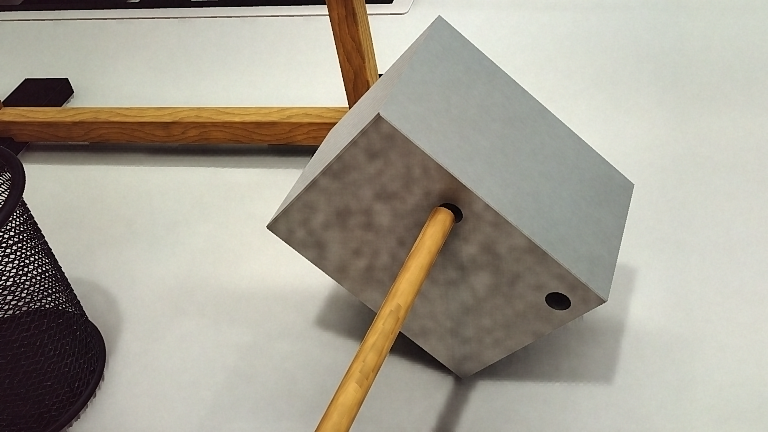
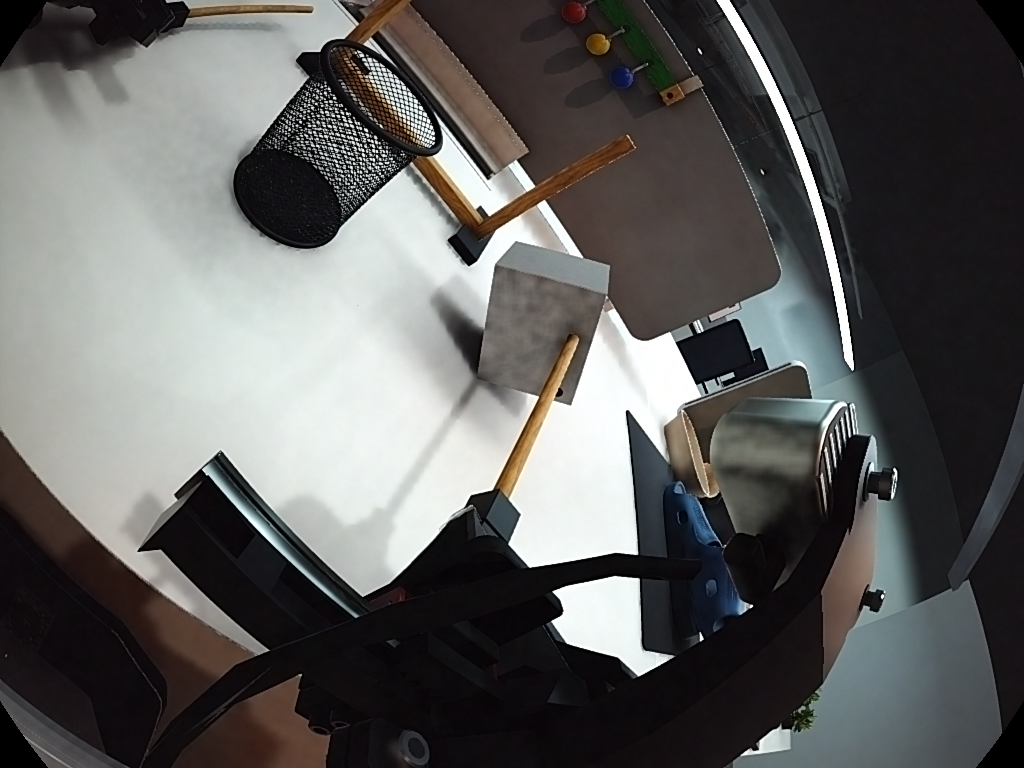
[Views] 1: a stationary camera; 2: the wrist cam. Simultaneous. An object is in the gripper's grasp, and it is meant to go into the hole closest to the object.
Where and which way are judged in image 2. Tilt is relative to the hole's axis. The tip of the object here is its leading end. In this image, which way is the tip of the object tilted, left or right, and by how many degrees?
Right, 5 degrees

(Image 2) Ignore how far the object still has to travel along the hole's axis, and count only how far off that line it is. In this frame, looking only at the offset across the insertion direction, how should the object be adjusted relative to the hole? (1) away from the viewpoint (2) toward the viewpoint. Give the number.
1
